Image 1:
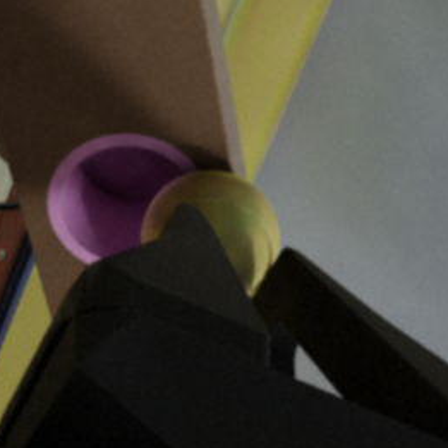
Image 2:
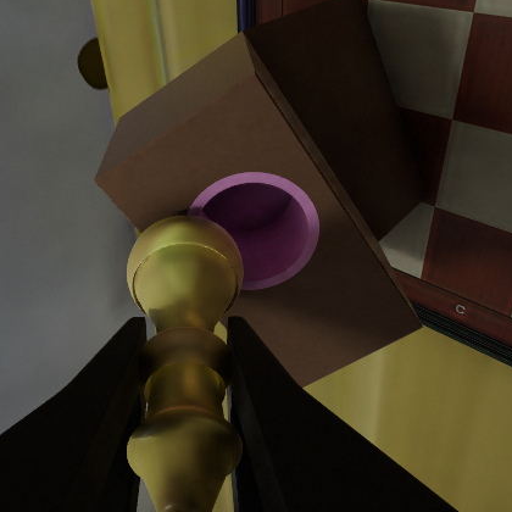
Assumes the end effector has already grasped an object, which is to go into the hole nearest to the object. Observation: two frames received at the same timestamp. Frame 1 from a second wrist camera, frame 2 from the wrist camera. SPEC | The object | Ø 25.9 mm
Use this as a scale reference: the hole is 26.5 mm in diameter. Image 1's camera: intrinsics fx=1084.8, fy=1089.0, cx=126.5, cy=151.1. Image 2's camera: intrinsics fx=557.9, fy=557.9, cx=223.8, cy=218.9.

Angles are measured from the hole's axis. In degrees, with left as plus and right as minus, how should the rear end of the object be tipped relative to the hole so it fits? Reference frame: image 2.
+2°
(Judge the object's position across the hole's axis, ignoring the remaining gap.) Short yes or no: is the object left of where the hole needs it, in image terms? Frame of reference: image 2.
Yes
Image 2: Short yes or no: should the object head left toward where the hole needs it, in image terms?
No
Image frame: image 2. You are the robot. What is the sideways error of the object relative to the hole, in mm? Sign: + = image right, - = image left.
-15.5 mm
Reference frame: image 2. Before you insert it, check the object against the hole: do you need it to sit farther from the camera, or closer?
Closer
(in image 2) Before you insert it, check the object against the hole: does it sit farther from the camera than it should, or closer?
Farther
